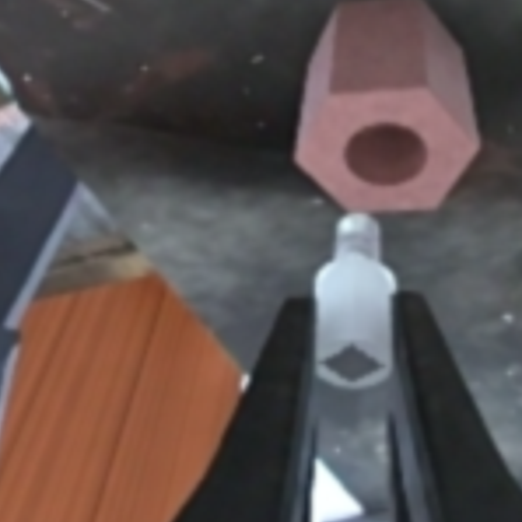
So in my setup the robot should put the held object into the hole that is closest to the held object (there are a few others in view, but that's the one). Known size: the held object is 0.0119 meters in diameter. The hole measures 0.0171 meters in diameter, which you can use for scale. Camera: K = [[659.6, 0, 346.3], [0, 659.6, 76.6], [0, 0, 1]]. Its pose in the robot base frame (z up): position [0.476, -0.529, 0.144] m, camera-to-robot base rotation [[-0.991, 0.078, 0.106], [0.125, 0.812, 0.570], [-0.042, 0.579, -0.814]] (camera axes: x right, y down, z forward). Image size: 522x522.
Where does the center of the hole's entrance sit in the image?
[385, 155]
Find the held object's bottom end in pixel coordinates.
[358, 227]
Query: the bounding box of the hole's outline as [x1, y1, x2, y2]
[343, 122, 428, 186]
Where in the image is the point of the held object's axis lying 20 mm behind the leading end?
[353, 333]
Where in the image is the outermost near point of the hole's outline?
[386, 122]
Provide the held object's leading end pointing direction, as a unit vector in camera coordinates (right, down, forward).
[0.05, -0.56, 0.83]
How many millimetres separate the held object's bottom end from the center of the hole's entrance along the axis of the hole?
25 mm
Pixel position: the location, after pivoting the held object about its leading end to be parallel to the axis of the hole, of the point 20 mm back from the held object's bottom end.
[354, 334]
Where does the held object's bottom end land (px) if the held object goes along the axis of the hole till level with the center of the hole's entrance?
[361, 130]
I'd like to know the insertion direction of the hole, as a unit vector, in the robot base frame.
[0.00, 0.00, -1.00]
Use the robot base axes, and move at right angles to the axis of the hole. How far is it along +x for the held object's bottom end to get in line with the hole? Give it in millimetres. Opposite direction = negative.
-4
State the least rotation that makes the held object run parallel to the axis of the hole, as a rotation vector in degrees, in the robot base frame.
[-1, 0, 0]
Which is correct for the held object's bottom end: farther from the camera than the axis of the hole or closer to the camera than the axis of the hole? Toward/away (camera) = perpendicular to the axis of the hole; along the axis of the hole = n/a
closer
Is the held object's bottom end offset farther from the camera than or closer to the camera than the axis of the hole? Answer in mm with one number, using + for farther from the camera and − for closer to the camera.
-7
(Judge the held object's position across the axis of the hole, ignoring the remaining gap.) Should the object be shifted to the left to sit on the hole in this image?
No
